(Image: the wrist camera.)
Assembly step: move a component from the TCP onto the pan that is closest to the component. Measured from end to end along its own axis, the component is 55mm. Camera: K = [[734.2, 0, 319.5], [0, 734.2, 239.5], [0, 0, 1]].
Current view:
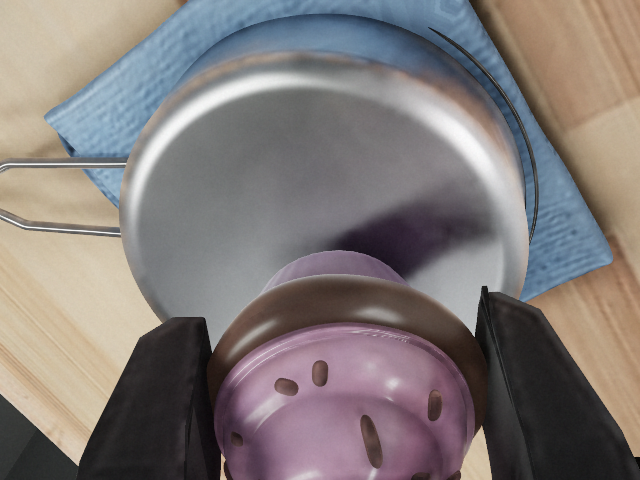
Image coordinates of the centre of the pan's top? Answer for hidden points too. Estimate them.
(311, 262)

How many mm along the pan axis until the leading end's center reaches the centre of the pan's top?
9 mm

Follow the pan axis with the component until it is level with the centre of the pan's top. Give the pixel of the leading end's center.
(339, 281)

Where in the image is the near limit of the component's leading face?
(350, 246)

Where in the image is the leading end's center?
(333, 305)

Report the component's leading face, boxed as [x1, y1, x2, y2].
[259, 246, 407, 358]

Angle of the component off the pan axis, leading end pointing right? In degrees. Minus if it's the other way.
-12

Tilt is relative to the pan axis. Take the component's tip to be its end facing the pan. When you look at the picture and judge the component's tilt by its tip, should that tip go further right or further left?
The tip should go further right.

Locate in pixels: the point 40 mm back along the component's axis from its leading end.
(350, 465)

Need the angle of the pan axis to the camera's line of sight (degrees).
35°

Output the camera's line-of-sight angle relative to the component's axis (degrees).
40°

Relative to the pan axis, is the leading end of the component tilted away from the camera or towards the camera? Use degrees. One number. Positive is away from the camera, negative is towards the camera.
0

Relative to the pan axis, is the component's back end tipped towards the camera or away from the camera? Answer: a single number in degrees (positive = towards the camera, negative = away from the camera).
0

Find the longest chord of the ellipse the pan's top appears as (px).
399 px

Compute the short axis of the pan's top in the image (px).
326 px
